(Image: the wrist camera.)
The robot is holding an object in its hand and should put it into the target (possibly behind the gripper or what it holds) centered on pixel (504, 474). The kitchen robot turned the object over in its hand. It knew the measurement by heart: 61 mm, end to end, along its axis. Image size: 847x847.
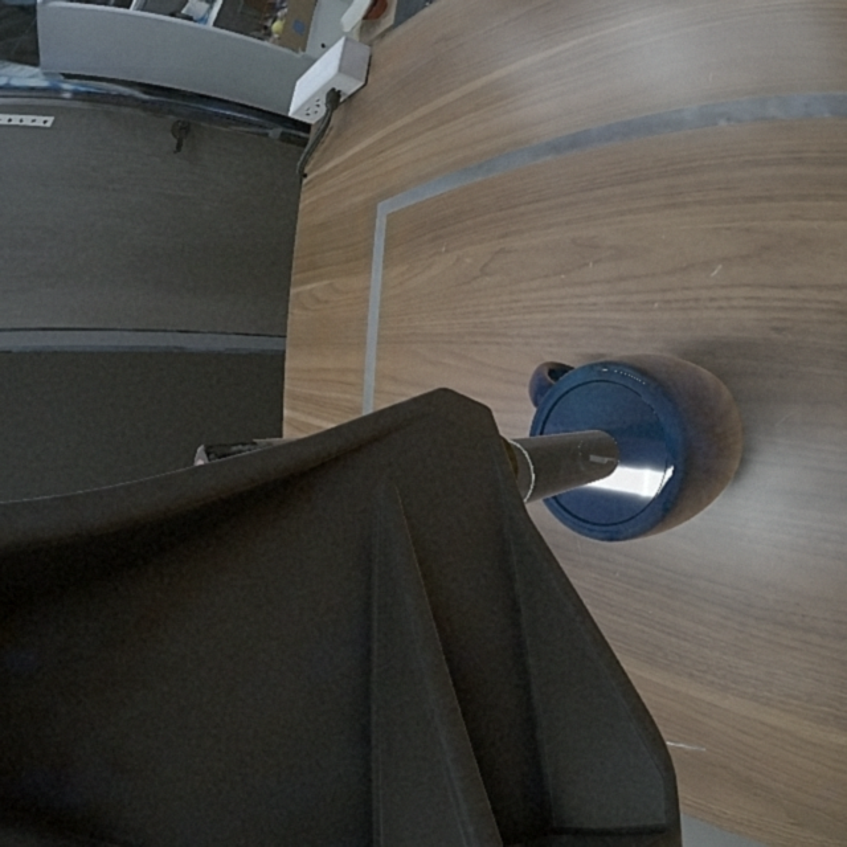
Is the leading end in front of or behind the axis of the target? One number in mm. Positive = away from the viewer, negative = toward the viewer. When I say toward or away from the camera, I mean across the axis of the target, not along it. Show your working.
Leading end at [490, 466], target at [504, 474]
Gap along the axis ≈ 17.4 mm
Pushed straight in, it lands at [534, 459]
Its miss has a component of 33.0 px toward the viewer
Scale that way ≈ 3.09 px/mm
Offset = 33.0 / 3.09 = 10.7 mm
Answer: -10.7

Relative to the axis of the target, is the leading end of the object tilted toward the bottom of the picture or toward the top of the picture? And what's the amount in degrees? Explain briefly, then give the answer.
Leading end at [490, 466]
10 mm back along its center line: [459, 472]
If it were straight, that would be at [459, 472]
The difference has a component of 0.2 px toward the bottom of the picture
At about 4.89 px/mm, that's 0.2 / 4.89 = 0.0 mm
Its back end leans asin(0.0 / 10) = 0° that way
Answer: 0°

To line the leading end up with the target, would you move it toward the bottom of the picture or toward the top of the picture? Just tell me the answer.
Down

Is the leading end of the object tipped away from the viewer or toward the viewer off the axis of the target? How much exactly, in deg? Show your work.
If it were straight, the object would be seen about 40° from end-on
It's seen about 40° from end-on
Its back end leans 40 - 40 = 0°
Answer: 0°
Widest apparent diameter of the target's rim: 67 px
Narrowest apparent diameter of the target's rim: 52 px
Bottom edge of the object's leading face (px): [496, 502]
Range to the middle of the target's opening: 11.7 cm
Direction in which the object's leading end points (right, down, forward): [0.75, -0.04, 0.66]
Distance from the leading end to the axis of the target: 11.0 mm
